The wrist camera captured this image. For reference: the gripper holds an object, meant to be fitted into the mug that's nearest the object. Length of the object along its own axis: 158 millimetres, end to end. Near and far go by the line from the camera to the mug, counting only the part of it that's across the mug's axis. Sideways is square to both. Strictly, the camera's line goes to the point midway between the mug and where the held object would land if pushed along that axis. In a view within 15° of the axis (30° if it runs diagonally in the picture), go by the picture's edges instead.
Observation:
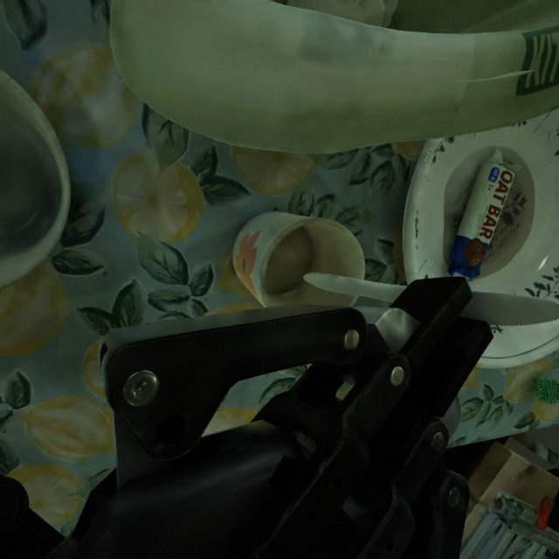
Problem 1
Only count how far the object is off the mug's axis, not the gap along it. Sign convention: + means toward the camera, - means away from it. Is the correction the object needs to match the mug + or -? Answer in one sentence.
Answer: The correction is -.

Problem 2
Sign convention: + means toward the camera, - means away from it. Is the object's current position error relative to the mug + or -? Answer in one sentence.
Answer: The error is +.

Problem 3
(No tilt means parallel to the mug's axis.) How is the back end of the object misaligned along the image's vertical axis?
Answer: Tilted up

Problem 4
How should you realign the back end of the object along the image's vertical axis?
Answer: Tilt it down

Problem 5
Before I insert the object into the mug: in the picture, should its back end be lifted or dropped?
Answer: Dropped
